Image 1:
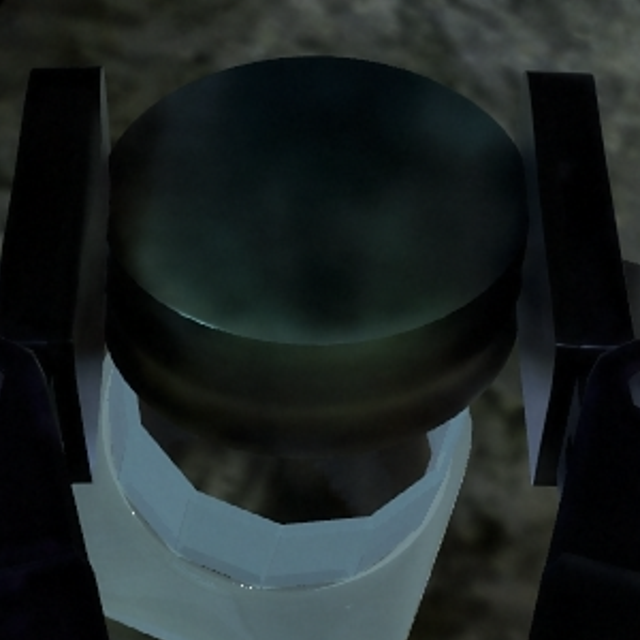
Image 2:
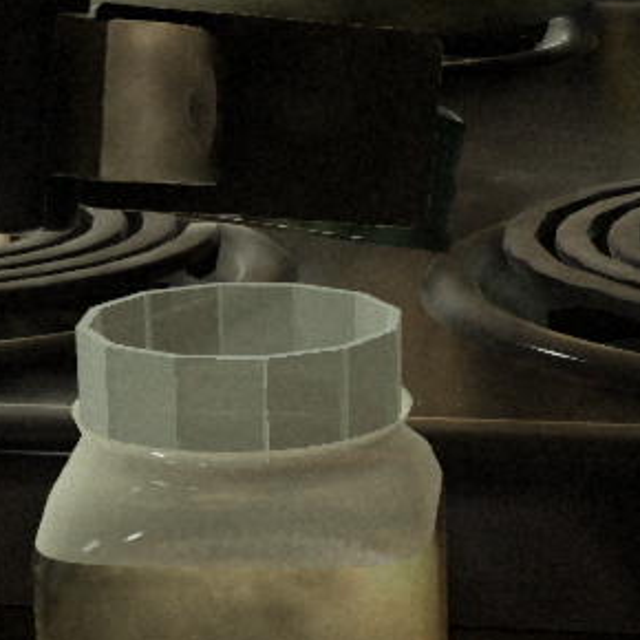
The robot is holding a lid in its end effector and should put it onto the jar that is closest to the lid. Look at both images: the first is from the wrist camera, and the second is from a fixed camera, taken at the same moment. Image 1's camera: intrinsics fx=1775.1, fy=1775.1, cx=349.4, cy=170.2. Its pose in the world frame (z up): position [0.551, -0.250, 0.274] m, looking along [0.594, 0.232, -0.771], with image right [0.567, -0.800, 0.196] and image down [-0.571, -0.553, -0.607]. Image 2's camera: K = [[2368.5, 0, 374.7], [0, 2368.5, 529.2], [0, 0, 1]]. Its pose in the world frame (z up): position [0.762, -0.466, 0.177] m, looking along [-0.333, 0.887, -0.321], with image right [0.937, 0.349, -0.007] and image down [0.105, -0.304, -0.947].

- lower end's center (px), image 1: (311, 296)
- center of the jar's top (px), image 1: (295, 374)
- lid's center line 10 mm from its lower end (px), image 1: (312, 225)
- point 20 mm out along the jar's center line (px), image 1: (329, 270)
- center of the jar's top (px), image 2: (240, 318)
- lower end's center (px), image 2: (262, 227)
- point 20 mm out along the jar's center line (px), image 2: (236, 151)
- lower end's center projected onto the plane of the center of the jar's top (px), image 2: (264, 316)
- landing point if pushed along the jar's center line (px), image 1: (294, 350)
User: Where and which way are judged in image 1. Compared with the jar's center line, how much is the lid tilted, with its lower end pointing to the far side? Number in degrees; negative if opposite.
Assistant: -9.1
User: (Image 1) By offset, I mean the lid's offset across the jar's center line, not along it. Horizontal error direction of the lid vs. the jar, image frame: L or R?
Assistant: L
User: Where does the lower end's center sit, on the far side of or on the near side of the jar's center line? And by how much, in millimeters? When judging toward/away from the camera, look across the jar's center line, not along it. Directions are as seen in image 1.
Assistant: 2.9 mm to the far side
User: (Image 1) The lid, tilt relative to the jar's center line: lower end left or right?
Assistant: right
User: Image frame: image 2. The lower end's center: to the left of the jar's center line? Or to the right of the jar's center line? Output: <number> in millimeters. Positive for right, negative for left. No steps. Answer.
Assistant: 2.9
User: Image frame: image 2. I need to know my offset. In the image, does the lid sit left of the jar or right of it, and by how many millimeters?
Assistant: Right of it, 2.9 mm
